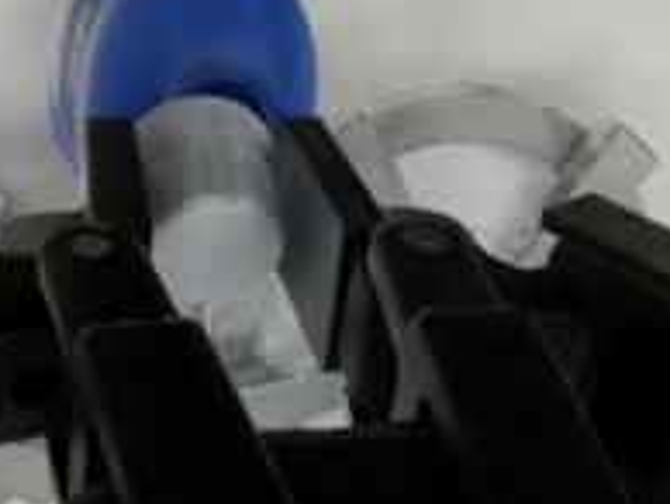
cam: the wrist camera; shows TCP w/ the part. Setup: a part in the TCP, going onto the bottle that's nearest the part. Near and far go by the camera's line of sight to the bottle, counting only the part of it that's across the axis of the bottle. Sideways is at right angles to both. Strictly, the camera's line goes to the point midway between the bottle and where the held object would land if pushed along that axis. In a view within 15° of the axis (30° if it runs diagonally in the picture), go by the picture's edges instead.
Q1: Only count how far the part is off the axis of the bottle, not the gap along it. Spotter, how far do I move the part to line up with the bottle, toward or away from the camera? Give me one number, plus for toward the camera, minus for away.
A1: +1.2 mm

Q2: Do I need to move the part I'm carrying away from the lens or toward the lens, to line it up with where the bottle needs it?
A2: I need to move it toward the lens.

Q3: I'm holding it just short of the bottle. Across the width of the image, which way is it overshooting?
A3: To the left.

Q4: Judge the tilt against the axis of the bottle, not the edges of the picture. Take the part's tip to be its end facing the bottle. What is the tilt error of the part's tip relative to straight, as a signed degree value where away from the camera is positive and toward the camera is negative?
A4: -15°

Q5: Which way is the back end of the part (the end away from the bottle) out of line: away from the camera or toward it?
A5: Away from the camera

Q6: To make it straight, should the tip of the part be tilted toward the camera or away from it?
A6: The tip should be tilted 15° away from the camera.
